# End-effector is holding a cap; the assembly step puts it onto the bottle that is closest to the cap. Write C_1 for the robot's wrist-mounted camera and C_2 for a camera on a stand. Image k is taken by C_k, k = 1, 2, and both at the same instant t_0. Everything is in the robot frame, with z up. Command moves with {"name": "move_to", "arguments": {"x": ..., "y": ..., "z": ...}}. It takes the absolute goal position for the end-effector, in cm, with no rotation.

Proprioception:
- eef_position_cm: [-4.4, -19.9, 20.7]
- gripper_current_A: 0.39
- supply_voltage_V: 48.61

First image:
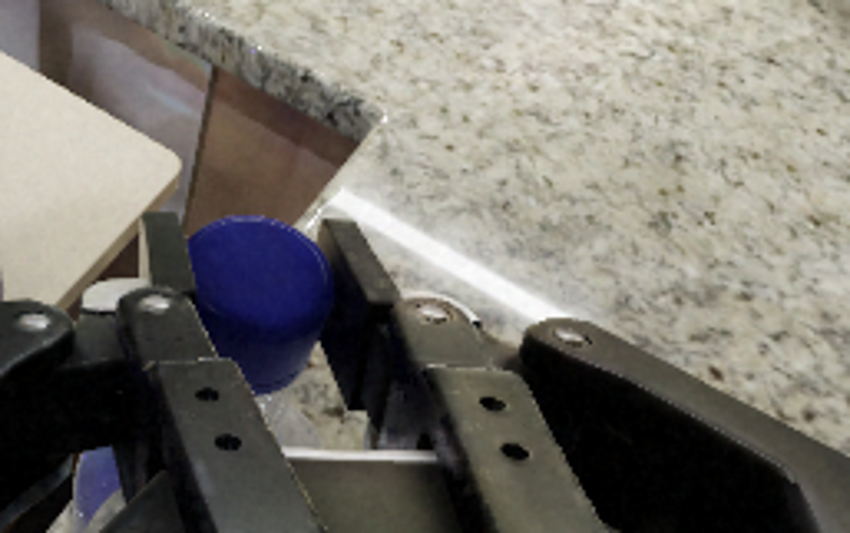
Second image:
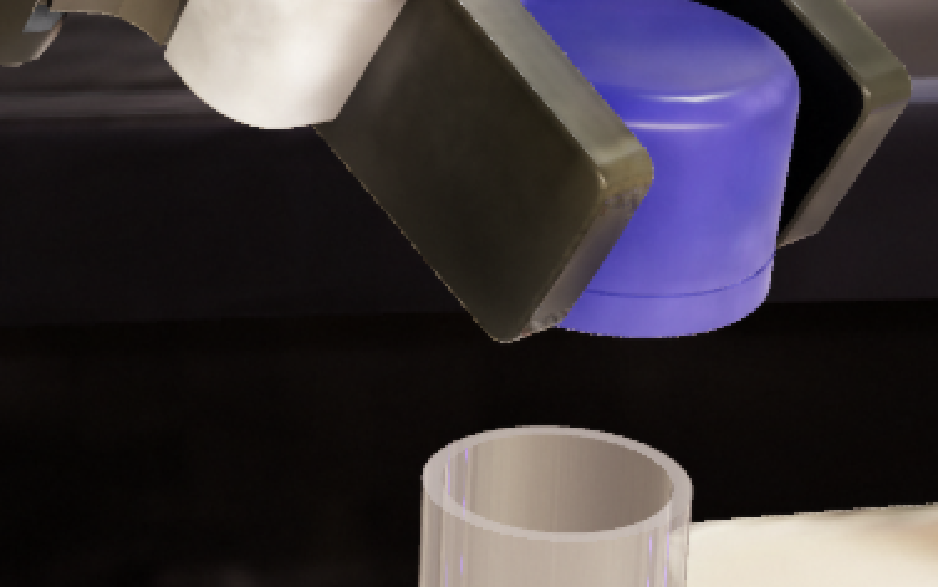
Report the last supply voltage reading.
48.61 V
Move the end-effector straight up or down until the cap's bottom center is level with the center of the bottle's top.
{"name": "move_to", "arguments": {"x": -4.4, "y": -19.9, "z": 18.6}}
